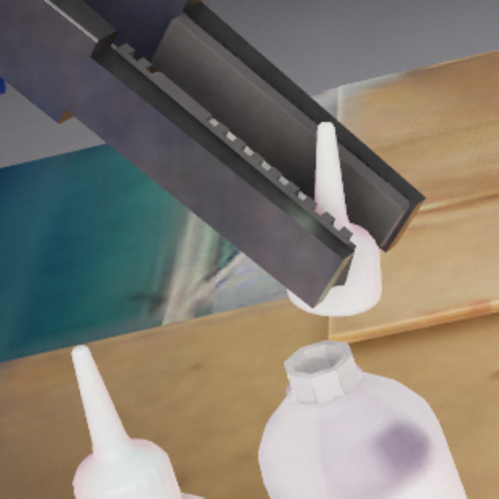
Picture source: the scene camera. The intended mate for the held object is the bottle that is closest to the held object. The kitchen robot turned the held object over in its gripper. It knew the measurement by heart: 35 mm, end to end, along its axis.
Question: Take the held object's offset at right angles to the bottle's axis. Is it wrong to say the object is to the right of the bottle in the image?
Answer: No
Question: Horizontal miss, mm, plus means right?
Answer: 5.9 mm
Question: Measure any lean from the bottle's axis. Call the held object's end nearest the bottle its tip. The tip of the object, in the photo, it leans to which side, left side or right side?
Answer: left
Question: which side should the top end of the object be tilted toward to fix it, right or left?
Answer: left
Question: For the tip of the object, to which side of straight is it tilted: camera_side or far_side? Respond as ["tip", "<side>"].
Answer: ["tip", "far_side"]
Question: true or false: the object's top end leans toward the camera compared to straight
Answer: true
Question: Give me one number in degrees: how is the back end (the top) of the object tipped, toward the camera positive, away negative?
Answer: +9.3°
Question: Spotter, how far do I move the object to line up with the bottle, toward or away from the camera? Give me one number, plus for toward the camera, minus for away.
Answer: +4.8 mm
